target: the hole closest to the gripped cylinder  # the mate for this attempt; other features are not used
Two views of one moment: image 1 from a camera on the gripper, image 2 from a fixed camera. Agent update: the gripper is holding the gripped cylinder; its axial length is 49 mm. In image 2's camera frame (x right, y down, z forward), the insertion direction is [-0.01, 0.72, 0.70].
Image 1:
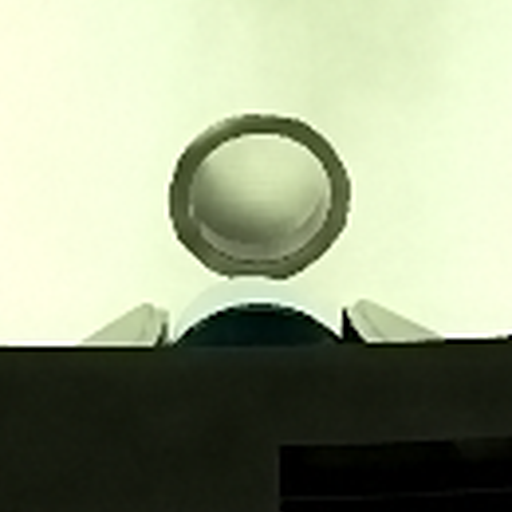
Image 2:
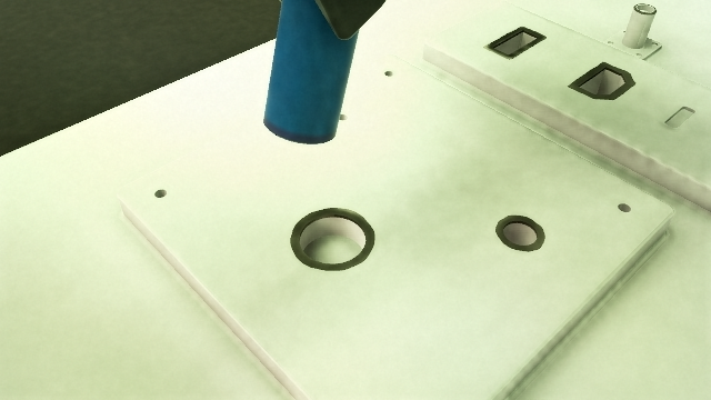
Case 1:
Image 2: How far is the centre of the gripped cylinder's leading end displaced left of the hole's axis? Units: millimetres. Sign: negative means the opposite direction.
+7
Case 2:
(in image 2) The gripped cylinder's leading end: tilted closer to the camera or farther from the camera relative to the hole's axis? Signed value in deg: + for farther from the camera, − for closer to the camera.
-13
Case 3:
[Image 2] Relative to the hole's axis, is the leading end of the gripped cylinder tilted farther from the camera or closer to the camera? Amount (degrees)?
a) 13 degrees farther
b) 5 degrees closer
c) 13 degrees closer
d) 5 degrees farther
c
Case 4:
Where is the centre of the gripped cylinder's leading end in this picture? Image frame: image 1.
[250, 351]
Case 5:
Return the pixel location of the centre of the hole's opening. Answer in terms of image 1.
[260, 199]
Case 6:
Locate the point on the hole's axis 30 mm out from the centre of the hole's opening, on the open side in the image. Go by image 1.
[284, 285]
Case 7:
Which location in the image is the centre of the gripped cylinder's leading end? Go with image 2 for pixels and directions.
[299, 128]
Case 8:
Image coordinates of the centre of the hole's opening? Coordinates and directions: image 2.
[332, 238]
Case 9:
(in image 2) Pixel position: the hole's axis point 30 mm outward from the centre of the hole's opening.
[330, 148]
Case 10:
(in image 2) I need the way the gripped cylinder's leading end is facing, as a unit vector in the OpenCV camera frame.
[-0.22, 0.84, 0.49]
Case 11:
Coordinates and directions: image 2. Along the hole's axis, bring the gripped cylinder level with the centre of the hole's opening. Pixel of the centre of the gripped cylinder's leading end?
[306, 238]
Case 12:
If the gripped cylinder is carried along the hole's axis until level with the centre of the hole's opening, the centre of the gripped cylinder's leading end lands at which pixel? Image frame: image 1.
[227, 241]
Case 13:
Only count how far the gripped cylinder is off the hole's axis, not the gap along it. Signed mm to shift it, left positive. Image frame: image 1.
-5 mm
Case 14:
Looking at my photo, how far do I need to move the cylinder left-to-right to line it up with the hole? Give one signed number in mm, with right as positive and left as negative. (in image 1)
+5 mm
